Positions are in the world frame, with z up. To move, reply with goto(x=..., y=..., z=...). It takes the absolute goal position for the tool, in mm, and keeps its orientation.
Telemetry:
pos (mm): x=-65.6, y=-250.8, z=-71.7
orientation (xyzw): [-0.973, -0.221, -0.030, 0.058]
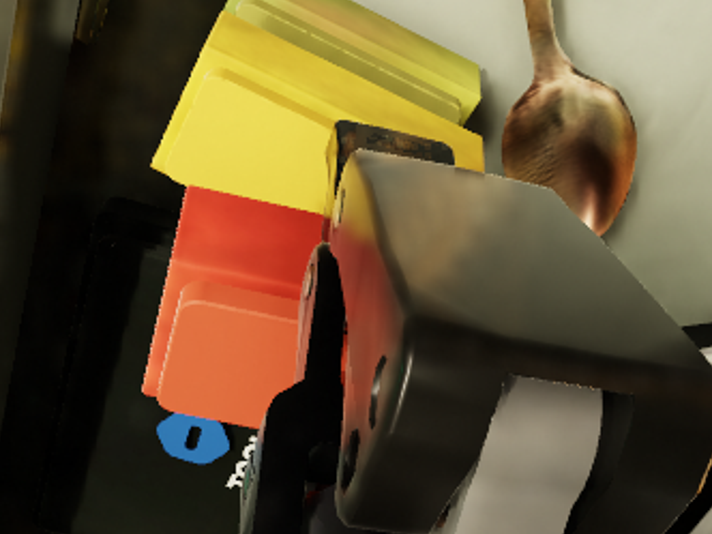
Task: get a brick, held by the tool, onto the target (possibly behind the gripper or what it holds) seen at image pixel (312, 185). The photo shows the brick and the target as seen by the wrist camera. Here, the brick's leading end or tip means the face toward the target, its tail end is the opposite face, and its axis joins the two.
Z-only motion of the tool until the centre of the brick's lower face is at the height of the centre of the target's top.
goto(x=-65.6, y=-250.8, z=-106.9)
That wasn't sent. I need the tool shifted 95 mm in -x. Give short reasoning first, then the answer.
Now at x=-65.6, y=-250.8, z=-71.7
Move by x=-95.0, y=0.0, z=0.0
x: -65.6 - 95.0 = -160.6
y: -250.8 + 0.0 = -250.8
z: -71.7 + 0.0 = -71.7
Final answer: goto(x=-160.6, y=-250.8, z=-71.7)
